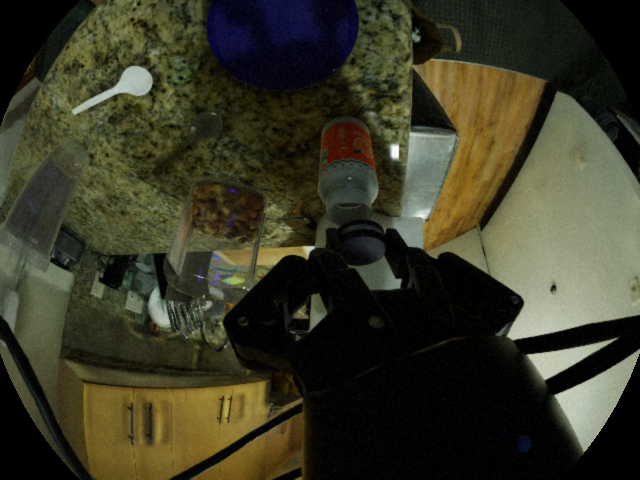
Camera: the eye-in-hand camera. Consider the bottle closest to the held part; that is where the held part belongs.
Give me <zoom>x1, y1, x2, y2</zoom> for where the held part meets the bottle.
<zoom>280, 170, 400, 290</zoom>
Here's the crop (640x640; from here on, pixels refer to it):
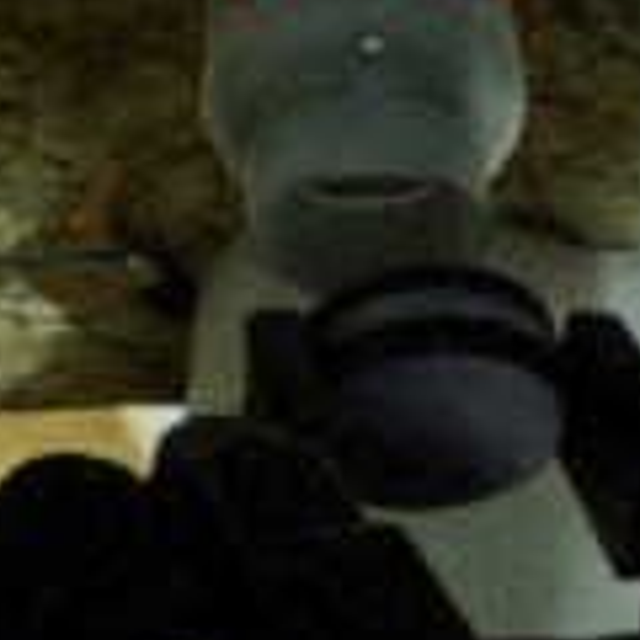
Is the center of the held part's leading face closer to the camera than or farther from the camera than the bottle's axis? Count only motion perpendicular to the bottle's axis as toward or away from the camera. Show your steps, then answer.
Leading end at (422, 356), bottle at (368, 239)
Gap along the axis ≈ 14.3 mm
Pushed straight on, it lands at (418, 274)
Its miss has a component of 36.0 px farther from the camera
Scale that way ≈ 3.75 px/mm
Offset = 36.0 / 3.75 = 9.6 mm
So: farther
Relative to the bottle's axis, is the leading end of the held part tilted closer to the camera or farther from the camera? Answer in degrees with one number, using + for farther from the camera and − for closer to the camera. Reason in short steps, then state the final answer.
If it were straight, the held part would be seen about 61° from end-on
It's seen about 50° from end-on
Its back end leans 61 - 50 = 11° closer to the camera, so its leading end points farther from the camera
So: 11
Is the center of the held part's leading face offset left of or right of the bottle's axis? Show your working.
Leading end at (422, 356), bottle at (368, 239)
Gap along the axis ≈ 14.3 mm
Pushed straight on, it lands at (418, 274)
Its miss has a component of 48.9 px right
Scale that way ≈ 6.75 px/mm
Offset = 48.9 / 6.75 = 7.2 mm
So: right
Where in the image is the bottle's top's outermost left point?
(244, 244)
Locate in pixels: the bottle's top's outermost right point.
(492, 235)
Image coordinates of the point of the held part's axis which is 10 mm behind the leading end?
(429, 411)
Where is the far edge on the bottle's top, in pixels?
(372, 305)
